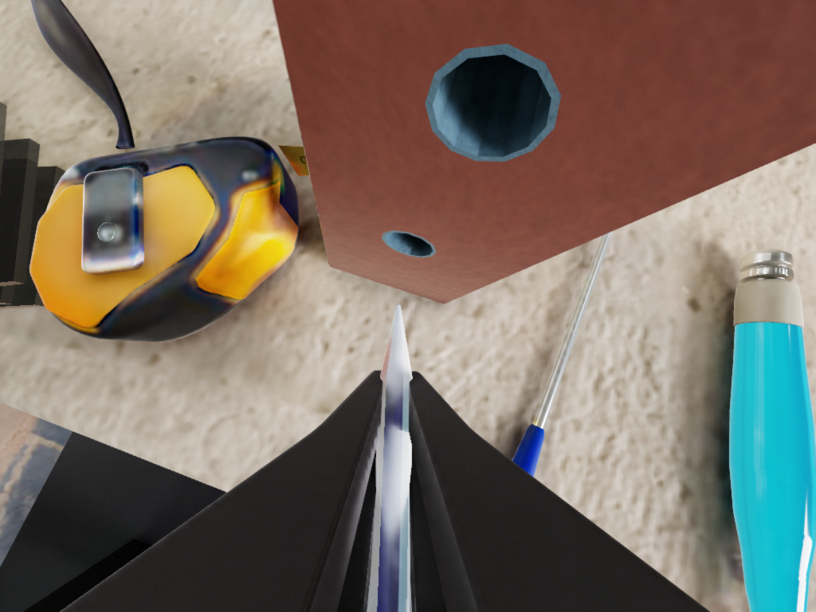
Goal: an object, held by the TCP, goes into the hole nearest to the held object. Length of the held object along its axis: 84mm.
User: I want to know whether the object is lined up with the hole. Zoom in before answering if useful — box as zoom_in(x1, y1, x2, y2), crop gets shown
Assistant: zoom_in(180, 210, 470, 500)
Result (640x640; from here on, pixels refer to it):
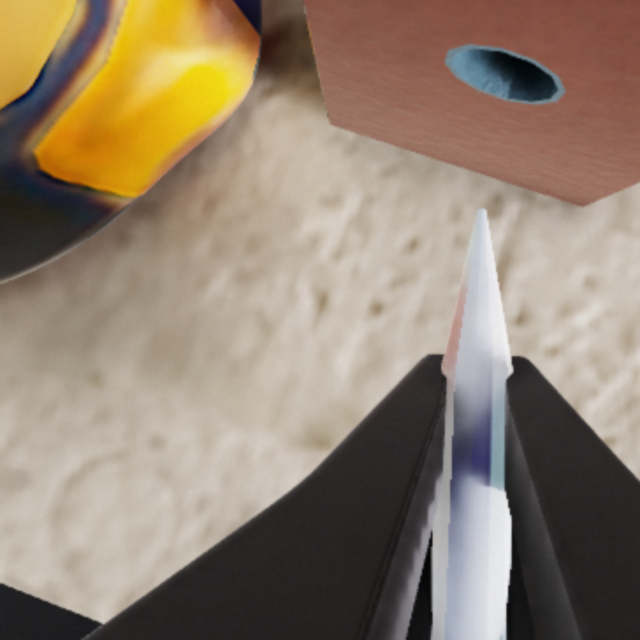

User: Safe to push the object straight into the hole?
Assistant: Not yet. Tilt the object's back end 14 degrees left and 8 degrees farther from the camera, pivoting on its leading end. Shift the object 1.8 mm left. Then push it straight in.

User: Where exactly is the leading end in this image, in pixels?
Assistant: [481, 210]

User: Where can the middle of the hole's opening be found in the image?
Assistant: [504, 76]

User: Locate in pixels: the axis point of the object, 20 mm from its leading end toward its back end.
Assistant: [476, 394]

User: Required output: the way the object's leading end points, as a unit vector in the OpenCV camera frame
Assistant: [0.02, -0.95, 0.31]

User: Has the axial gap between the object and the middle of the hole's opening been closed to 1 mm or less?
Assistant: no

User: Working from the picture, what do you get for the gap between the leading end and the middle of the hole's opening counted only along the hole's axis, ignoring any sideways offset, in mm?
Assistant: 15.4

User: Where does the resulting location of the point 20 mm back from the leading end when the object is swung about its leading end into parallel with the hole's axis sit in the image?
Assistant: [430, 386]

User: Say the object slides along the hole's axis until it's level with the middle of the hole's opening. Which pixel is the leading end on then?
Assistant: [517, 86]
